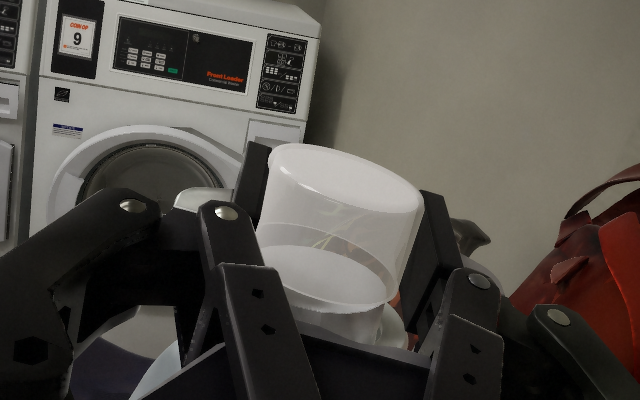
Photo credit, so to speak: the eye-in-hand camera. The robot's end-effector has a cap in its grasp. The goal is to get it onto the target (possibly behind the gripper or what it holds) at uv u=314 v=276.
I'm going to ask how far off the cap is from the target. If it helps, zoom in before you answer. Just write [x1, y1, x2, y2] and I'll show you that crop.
[210, 120, 490, 400]
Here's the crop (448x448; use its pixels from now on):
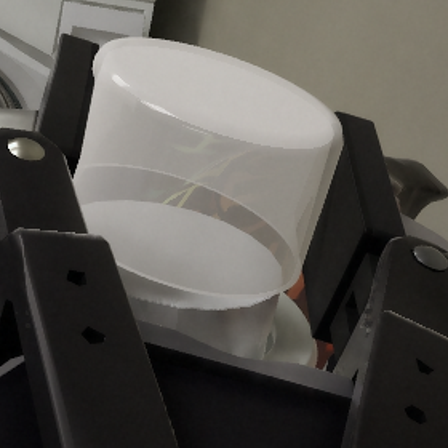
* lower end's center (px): x=175, y=226
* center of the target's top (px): x=167, y=249
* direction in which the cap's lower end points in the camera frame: [-0.30, 0.90, 0.32]
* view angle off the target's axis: 66°
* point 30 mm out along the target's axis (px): x=204, y=83
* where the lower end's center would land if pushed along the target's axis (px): x=172, y=241

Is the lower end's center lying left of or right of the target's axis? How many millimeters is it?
0.5 mm right

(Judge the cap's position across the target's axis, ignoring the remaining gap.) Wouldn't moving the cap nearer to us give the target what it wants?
Yes

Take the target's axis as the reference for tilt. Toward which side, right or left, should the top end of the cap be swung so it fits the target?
left

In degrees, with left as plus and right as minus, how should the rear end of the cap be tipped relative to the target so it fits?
+6°
